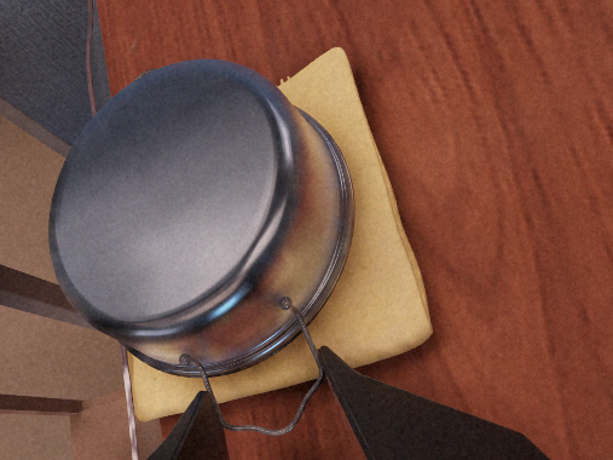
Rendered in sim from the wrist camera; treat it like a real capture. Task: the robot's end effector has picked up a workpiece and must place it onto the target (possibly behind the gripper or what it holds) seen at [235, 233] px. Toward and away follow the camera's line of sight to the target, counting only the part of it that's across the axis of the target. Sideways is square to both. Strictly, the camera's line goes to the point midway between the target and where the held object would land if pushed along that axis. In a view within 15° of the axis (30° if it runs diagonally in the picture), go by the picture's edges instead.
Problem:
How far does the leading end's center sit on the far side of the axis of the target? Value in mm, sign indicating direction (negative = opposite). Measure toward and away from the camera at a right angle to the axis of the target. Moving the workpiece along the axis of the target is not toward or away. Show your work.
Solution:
Leading end at [212, 232], target at [235, 233]
Gap along the axis ≈ 2.3 mm
Pushed straight on, it lands at [215, 234]
Its miss has a component of 14.8 px further from the camera
Scale that way ≈ 2.41 px/mm
Offset = 14.8 / 2.41 = 6.1 mm
Answer: 6.1
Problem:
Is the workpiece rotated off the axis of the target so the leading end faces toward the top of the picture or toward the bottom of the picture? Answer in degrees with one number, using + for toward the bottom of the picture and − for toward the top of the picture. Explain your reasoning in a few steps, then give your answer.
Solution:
Leading end at [212, 232]
30 mm back along its center line: [159, 190]
If it were straight, that would be at [158, 192]
The difference has a component of 1.1 px toward the top of the picture
At about 3.54 px/mm, that's 1.1 / 3.54 = 0.3 mm
Its back end leans asin(0.3 / 30) = 1° that way, so its leading end points toward the bottom of the picture
Answer: 1
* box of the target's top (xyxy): [100, 43, 432, 418]
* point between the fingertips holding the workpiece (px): [270, 386]
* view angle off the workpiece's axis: 38 deg
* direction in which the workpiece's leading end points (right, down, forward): [0.37, 0.20, 0.91]
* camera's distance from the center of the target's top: 16.6 cm
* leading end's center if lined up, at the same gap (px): [232, 230]
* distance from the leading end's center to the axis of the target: 7.7 mm
